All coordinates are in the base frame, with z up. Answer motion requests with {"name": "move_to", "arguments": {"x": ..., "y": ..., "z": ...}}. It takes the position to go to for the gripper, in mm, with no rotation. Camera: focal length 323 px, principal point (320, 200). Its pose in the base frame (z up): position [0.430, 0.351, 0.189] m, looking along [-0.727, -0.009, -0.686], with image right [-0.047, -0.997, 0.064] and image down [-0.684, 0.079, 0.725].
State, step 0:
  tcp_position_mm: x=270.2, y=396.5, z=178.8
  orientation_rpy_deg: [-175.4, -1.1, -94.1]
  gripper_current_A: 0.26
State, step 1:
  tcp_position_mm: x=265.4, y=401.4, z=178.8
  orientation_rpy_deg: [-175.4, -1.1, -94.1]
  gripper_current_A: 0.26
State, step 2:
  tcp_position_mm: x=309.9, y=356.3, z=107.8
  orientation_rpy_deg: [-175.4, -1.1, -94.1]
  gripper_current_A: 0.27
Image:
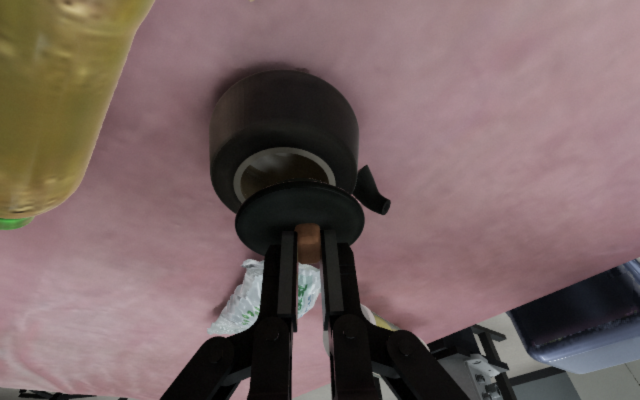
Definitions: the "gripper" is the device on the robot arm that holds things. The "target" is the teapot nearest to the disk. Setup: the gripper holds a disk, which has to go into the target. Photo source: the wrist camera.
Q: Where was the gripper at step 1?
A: x=265.4, y=401.4, z=178.8
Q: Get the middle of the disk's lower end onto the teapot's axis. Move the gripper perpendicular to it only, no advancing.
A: {"name": "move_to", "arguments": {"x": 298.4, "y": 365.3, "z": 107.8}}
